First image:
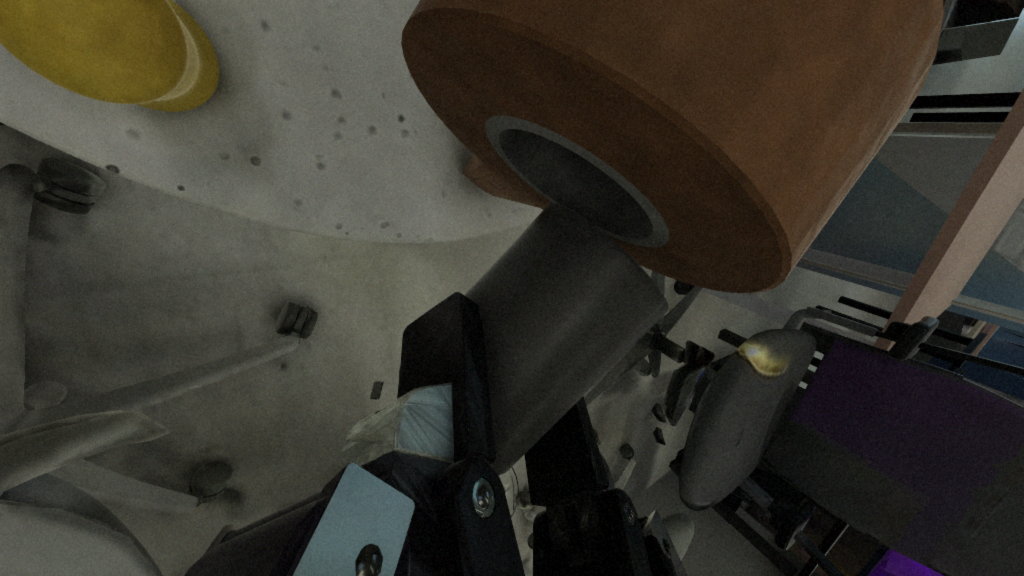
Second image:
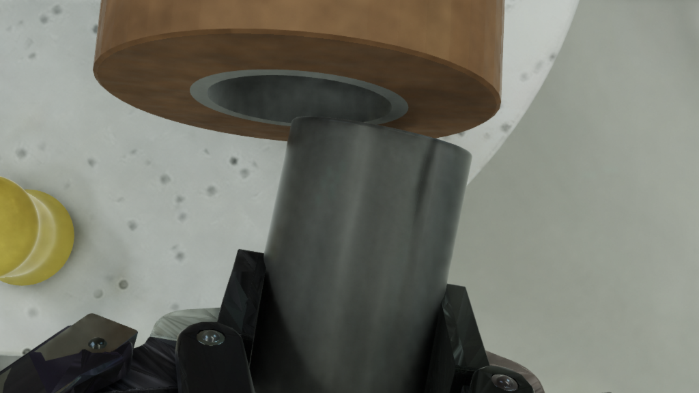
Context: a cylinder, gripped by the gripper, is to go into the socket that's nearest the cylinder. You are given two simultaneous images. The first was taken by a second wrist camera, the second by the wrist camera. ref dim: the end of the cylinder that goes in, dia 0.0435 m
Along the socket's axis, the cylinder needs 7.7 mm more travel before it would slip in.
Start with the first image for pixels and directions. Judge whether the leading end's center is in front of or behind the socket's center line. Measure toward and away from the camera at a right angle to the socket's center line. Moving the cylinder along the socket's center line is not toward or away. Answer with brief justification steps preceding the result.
The first image: leading end at (606, 256), socket at (572, 189)
The second image: leading end at (382, 137), socket at (299, 102)
Let g be the gap along the axis, d the offset away from the first image's camera, and s the offset to the right in the first image
s ≈ 17.3 mm
In the first image it looks 9.8 mm out along the axis: 0.97 g + 0.26 d - 0.03 s = 9.8
In the second image it looks 20.0 mm across the axis (right is positive): 0.69 d + 0.73 s = 20.0
Solving: g = 7.8 mm, d = 10.7 mm
Final answer: Behind
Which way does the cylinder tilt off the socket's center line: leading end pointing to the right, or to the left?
Right
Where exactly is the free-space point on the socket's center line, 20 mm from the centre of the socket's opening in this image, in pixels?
(528, 256)
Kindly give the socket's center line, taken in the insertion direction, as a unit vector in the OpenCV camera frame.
[0.55, -0.83, -0.07]
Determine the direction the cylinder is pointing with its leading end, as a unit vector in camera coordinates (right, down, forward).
[0.69, -0.72, -0.08]
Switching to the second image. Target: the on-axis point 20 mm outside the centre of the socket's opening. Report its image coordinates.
(293, 184)
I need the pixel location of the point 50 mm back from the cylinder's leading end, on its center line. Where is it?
(340, 344)
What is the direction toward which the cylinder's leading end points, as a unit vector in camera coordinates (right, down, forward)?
[0.20, -0.98, 0.03]
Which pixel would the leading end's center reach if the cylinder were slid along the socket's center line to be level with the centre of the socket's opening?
(383, 105)
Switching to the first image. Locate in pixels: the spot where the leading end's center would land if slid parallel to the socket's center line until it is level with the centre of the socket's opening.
(621, 233)
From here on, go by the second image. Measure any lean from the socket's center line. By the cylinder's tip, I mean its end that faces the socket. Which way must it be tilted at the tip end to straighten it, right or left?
left
